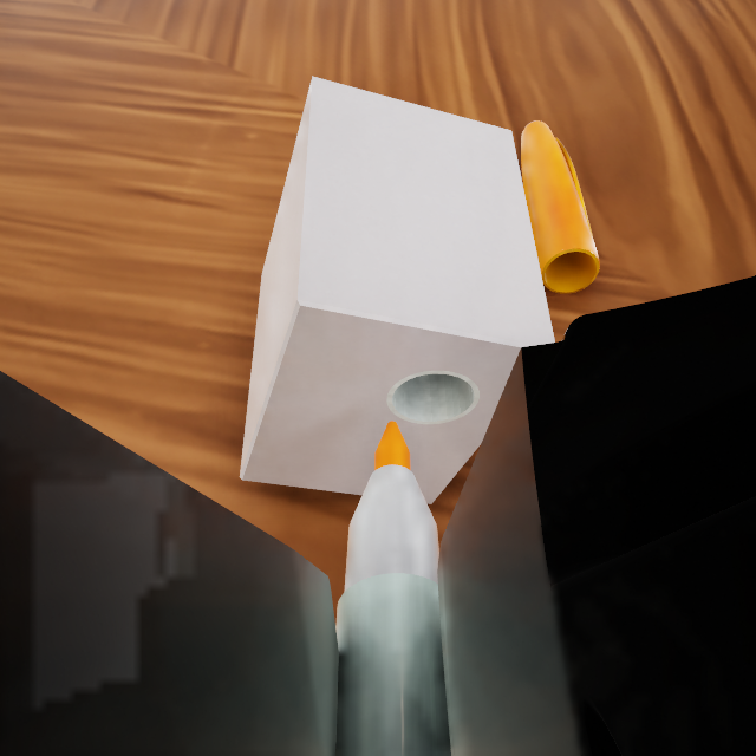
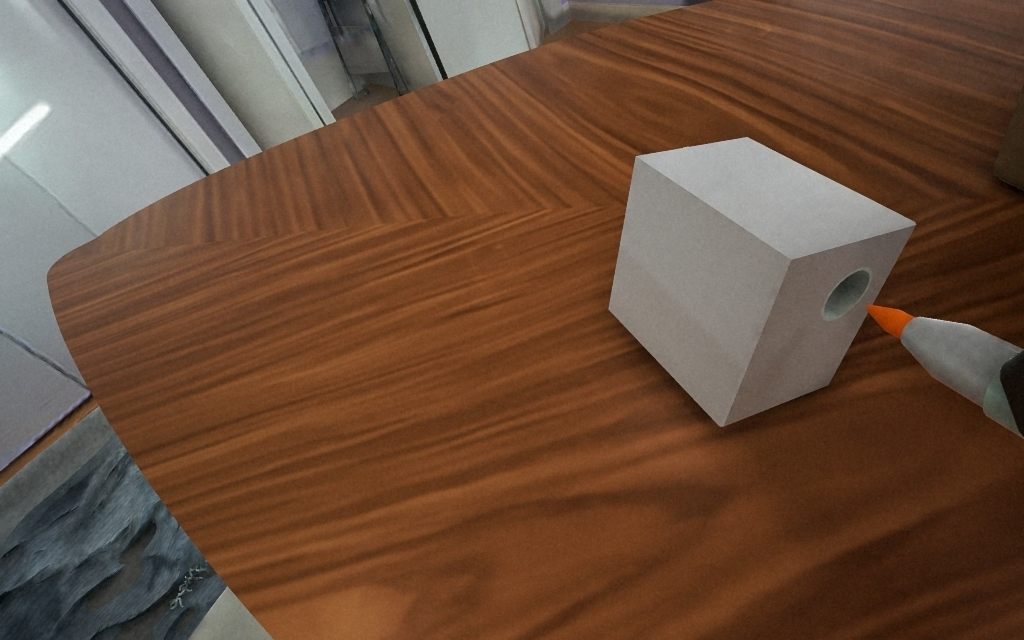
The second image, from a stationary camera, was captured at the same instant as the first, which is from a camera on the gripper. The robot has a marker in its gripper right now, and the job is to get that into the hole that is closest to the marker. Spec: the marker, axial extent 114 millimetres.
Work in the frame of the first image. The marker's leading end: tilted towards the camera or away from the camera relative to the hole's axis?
away
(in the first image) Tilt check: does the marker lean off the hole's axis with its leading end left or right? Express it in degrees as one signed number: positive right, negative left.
1
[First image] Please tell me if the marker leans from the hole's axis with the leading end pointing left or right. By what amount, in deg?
1° right
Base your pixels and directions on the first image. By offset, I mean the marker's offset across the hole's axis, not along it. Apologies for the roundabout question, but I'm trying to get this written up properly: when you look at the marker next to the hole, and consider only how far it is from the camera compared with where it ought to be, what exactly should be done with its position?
Move it farther from the camera
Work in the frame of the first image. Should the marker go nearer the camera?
No
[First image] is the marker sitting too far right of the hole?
no
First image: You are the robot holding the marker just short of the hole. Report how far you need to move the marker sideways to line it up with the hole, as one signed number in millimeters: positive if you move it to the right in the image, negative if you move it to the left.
+6 mm
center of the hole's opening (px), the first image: [433, 398]
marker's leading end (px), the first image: [392, 421]
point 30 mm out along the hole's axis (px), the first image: [448, 605]
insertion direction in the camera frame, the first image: [-0.02, -0.81, 0.59]
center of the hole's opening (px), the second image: [846, 294]
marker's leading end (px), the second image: [866, 306]
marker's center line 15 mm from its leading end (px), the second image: [942, 347]
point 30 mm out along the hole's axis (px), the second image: [989, 389]
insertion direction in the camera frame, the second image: [-0.42, -0.58, 0.69]
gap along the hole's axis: 9 mm
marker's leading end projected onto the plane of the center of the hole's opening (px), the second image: [829, 281]
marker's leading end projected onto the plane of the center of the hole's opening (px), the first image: [390, 366]
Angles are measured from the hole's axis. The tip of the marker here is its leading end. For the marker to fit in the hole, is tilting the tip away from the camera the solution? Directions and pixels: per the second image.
No
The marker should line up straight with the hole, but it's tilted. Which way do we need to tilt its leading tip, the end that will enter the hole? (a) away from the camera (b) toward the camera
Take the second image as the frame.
b
